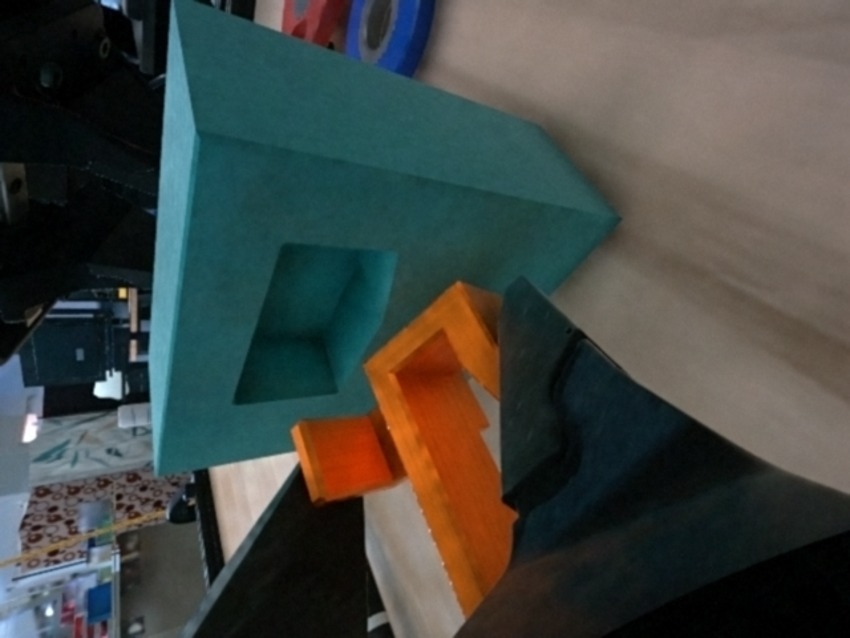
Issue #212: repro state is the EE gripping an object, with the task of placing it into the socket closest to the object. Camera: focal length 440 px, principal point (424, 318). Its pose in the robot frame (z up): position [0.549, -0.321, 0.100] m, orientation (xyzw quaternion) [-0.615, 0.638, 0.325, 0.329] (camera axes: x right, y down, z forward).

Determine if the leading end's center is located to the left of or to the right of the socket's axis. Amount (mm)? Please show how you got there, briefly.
Leading end at (403, 365), socket at (317, 337)
Gap along the axis ≈ 13.7 mm
Pushed straight in, it lands at (382, 315)
Its miss has a component of 68.8 px to the right
Scale that way ≈ 4.49 px/mm
Offset = 68.8 / 4.49 = 15.3 mm
Answer: right, 15.3 mm
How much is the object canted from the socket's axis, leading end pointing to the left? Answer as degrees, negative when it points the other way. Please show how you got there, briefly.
Leading end at (403, 365)
30 mm back along its center line: (465, 505)
If it were straight, that would be at (459, 507)
The difference has a component of 7.2 px to the right
At about 5.54 px/mm, that's 7.2 / 5.54 = 1.3 mm
Its rear end leans asin(1.3 / 30) = 2° that way, so its leading end points to the left
Answer: 2
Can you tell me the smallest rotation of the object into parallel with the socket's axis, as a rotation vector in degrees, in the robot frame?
[-2, 3, 2]
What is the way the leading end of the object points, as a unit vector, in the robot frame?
[0.82, 0.57, 0.07]
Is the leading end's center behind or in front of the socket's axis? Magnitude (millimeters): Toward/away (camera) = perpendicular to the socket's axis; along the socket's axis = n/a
in front, 0.1 mm
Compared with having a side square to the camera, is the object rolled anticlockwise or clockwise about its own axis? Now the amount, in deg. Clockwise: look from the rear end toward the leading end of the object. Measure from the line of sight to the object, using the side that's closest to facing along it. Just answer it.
anticlockwise, 35°
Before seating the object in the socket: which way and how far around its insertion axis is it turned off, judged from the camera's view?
clockwise 18°
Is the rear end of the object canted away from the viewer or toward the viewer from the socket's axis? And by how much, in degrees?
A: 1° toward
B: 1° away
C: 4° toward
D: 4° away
D
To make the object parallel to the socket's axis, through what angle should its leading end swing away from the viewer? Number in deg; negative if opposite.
4
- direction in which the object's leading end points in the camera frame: [-0.40, -0.80, 0.44]
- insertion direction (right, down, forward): [-0.36, -0.78, 0.50]
